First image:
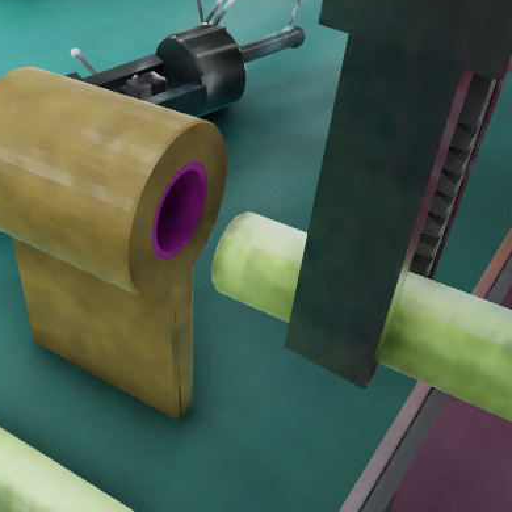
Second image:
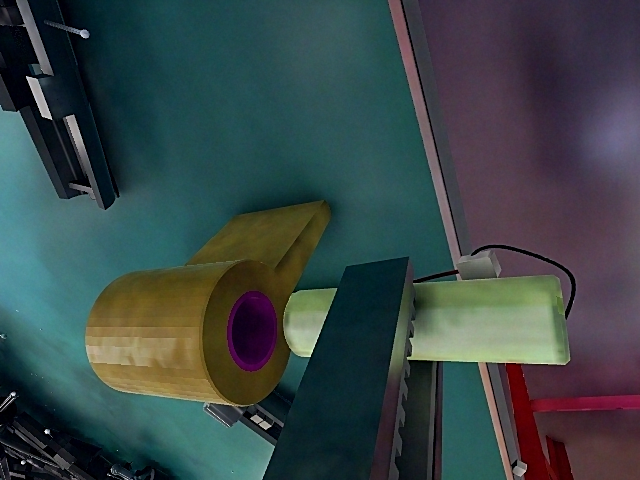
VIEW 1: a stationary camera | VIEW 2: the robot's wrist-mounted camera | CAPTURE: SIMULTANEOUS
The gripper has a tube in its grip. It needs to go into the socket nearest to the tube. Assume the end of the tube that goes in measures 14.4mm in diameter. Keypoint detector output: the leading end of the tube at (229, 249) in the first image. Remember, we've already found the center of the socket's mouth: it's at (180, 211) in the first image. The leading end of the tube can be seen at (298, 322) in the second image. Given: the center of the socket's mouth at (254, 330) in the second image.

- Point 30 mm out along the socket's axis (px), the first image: (348, 276)
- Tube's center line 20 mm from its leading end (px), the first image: (344, 296)
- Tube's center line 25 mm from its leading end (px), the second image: (406, 321)
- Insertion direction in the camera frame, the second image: [-0.87, 0.10, 0.49]
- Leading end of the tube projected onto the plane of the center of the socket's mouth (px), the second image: (262, 323)
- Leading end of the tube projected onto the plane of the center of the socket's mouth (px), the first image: (177, 228)
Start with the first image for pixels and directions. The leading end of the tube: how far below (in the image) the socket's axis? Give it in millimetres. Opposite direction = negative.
3
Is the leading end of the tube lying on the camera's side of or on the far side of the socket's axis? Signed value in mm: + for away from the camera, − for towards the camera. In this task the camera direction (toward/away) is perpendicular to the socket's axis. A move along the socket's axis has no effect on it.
2
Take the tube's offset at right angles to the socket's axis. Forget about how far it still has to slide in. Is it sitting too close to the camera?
No
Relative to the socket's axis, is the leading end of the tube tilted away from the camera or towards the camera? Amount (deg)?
Towards, 1°
